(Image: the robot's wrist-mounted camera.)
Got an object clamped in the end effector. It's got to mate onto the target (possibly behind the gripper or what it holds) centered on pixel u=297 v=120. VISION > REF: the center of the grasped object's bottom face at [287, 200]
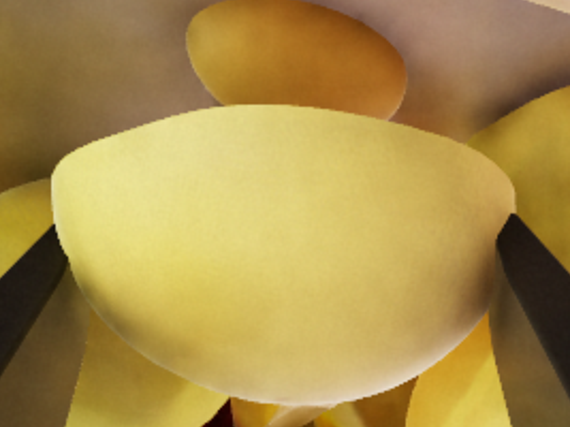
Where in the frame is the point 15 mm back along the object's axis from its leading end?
[290, 298]
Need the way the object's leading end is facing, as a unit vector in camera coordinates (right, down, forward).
[-0.01, -0.89, 0.45]
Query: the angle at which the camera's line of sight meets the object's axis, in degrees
68
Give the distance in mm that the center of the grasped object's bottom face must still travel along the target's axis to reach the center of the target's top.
20.2 mm
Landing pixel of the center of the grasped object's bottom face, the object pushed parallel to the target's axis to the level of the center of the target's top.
[287, 91]
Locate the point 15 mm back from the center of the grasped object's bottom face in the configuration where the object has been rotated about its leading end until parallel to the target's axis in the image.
[288, 292]
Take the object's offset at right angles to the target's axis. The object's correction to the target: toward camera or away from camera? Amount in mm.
Away from camera, 8.1 mm.
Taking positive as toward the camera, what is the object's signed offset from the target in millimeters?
+8.1 mm
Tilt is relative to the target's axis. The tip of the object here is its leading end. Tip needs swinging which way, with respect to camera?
Away from the camera.
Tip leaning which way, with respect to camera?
Toward the camera.
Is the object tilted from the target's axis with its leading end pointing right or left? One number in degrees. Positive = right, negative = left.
-1
